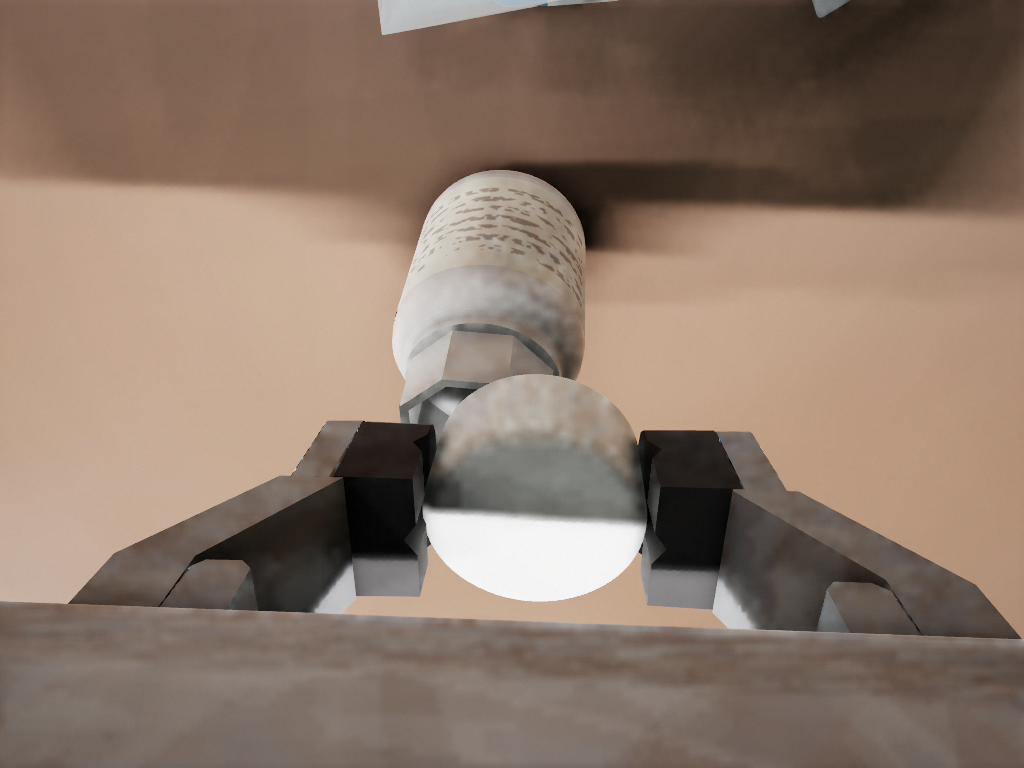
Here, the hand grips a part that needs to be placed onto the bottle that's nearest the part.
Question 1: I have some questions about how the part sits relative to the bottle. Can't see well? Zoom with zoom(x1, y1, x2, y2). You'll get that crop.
zoom(300, 210, 730, 640)
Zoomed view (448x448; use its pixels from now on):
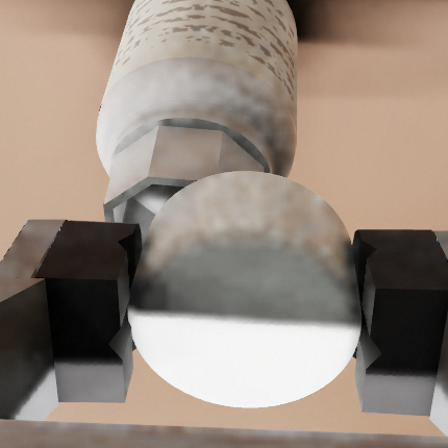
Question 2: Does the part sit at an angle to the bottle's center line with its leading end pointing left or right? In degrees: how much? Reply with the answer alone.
1 degree right
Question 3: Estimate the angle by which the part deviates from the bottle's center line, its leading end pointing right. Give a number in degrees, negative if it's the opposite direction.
1
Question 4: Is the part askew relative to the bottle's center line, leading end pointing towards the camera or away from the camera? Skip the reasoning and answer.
Away
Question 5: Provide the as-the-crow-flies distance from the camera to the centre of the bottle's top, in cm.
10.4 cm
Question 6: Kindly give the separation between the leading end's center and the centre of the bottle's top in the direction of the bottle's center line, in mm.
4
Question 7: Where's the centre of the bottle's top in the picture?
(182, 233)
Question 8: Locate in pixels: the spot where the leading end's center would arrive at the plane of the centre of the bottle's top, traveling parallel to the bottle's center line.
(249, 238)
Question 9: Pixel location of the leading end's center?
(247, 260)
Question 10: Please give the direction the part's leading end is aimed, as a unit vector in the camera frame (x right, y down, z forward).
[0.08, -0.50, 0.86]
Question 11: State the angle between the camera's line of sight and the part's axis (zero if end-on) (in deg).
36
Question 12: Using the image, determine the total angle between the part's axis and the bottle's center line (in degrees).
15
